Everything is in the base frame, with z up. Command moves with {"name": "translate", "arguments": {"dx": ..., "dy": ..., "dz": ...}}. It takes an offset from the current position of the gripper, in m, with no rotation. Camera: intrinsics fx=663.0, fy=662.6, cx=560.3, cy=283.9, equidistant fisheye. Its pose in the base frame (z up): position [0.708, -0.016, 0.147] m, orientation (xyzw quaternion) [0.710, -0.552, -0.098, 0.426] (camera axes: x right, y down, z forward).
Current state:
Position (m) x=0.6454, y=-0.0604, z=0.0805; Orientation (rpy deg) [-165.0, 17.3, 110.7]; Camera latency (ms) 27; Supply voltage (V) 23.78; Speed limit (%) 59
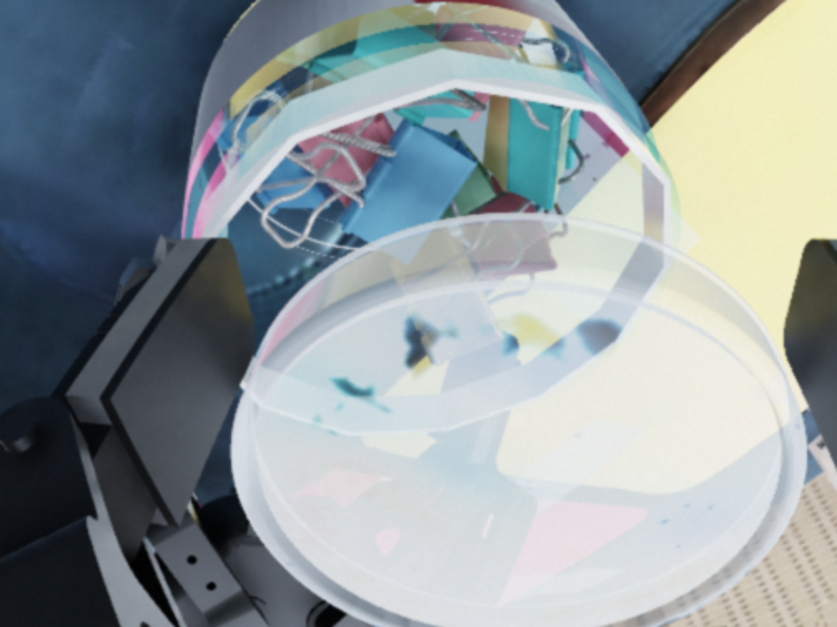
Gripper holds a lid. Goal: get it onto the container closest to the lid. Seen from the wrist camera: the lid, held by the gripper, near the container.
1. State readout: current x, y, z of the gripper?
x=0.6454, y=-0.0604, z=0.0805

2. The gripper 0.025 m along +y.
{"name": "translate", "arguments": {"dx": 0.0000, "dy": 0.0250, "dz": 0.0000}}
